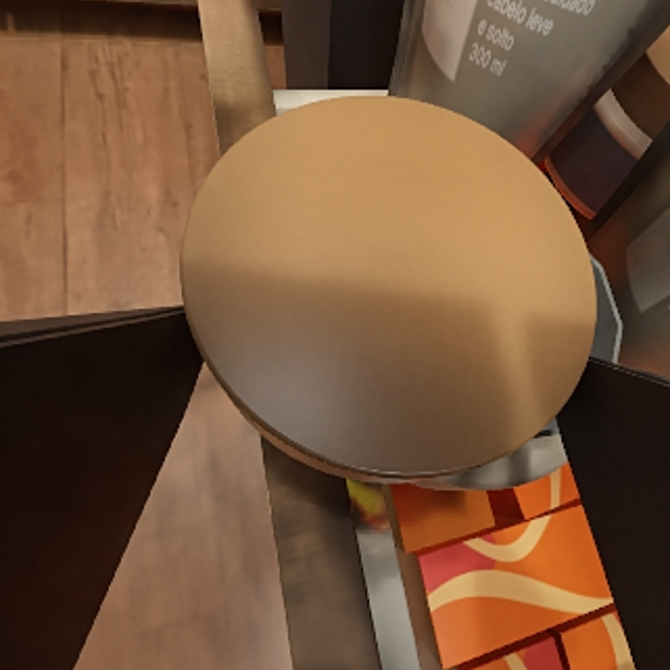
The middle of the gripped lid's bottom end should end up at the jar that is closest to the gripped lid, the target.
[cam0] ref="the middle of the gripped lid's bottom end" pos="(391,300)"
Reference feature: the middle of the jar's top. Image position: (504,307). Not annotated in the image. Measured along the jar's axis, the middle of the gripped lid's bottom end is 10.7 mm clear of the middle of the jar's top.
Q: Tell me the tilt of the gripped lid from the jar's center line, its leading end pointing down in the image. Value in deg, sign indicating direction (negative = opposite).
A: 0

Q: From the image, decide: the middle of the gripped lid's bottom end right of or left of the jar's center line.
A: left

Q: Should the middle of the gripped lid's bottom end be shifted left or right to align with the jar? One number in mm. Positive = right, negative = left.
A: 32

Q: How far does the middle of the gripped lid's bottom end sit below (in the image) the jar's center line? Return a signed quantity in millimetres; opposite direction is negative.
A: 6
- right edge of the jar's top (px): (621,318)
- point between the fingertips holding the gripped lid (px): (388,348)
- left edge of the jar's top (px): (372,295)
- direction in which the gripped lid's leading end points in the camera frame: [-0.23, 0.32, 0.92]
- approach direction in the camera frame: [-0.22, 0.32, 0.92]
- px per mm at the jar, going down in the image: 3.5
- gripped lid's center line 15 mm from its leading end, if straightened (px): (404,269)
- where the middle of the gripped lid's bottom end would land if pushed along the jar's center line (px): (384,317)
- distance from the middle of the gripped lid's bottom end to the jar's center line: 32 mm
